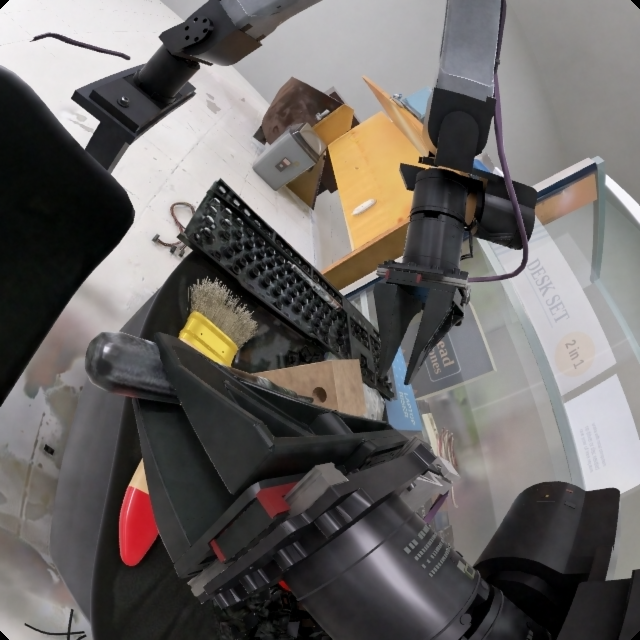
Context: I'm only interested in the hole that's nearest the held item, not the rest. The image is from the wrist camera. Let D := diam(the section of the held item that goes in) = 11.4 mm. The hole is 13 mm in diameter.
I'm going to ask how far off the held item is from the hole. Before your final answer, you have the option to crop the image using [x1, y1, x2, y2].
[270, 360, 370, 460]
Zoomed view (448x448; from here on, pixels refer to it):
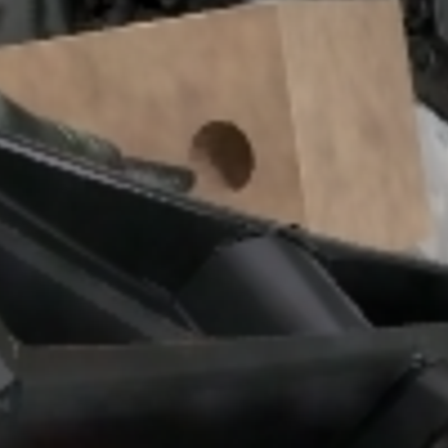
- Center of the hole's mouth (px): (221, 158)
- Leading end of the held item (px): (184, 180)
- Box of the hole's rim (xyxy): [189, 121, 254, 195]
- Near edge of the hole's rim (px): (253, 152)
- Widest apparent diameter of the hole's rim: 76 px
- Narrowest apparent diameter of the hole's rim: 64 px
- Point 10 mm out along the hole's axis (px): (188, 164)
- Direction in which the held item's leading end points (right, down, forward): [0.52, 0.29, 0.80]
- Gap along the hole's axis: 12.0 mm
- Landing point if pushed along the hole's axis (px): (224, 172)

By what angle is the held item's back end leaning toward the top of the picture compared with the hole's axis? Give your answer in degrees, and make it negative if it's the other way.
10.3

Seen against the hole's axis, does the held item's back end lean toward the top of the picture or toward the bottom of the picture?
Up
